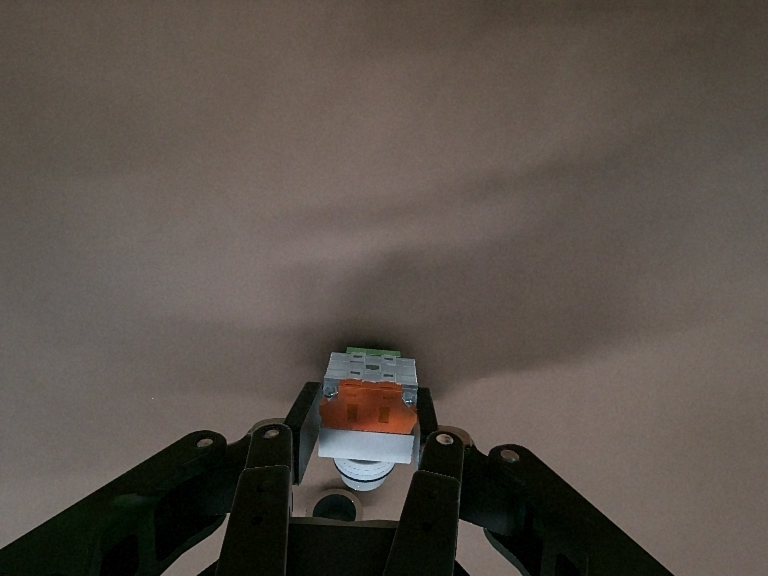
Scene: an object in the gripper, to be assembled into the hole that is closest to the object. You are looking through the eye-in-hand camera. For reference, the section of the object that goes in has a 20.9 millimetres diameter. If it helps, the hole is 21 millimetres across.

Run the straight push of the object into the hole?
No. Move the object 13 mm to the left and 4 mm away from the viewer. Then push it straight in.
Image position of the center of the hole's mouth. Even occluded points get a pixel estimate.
(334, 513)
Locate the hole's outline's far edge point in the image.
(336, 493)
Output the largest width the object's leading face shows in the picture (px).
47 px
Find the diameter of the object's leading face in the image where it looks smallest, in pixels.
39 px
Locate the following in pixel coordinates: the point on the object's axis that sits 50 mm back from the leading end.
(371, 377)
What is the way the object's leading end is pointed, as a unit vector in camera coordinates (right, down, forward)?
[-0.08, 0.93, 0.36]
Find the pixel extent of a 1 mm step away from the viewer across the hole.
1.9
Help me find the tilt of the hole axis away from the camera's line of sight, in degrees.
36°
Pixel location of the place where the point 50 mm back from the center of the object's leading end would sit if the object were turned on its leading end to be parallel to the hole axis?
(370, 378)
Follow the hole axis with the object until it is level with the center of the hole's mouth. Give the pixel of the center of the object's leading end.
(359, 521)
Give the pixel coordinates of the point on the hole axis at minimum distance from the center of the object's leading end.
(336, 463)
